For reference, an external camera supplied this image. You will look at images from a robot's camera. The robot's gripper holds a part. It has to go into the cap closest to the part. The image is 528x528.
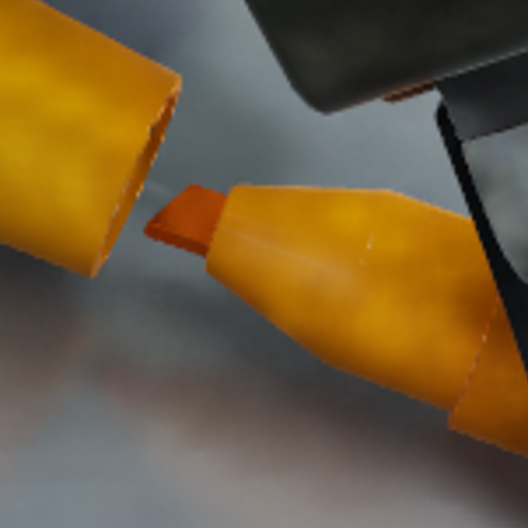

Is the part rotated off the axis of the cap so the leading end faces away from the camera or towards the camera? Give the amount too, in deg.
away, 2.0 degrees
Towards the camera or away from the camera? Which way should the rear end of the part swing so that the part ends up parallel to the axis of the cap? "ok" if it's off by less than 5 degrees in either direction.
ok
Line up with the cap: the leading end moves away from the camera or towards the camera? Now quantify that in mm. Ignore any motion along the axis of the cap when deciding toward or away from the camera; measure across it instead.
Hard to tell from this view: probably between 17.0 mm towards and 2.0 mm towards. A closer look or another angle would help.
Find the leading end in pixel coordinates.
[152, 210]
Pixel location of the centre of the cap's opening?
[137, 178]
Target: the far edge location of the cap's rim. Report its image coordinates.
[143, 181]
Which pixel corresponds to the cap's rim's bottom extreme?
[99, 265]
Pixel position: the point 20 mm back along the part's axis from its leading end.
[405, 302]
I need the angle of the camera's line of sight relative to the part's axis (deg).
84.6 degrees
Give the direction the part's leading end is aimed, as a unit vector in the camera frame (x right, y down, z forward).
[-0.94, -0.33, -0.08]
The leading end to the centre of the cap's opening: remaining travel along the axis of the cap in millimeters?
1.6 mm
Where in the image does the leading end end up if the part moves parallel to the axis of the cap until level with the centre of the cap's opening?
[132, 201]
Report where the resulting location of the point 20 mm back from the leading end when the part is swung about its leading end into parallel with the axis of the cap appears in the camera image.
[396, 322]
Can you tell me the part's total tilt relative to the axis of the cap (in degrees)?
5.2 degrees
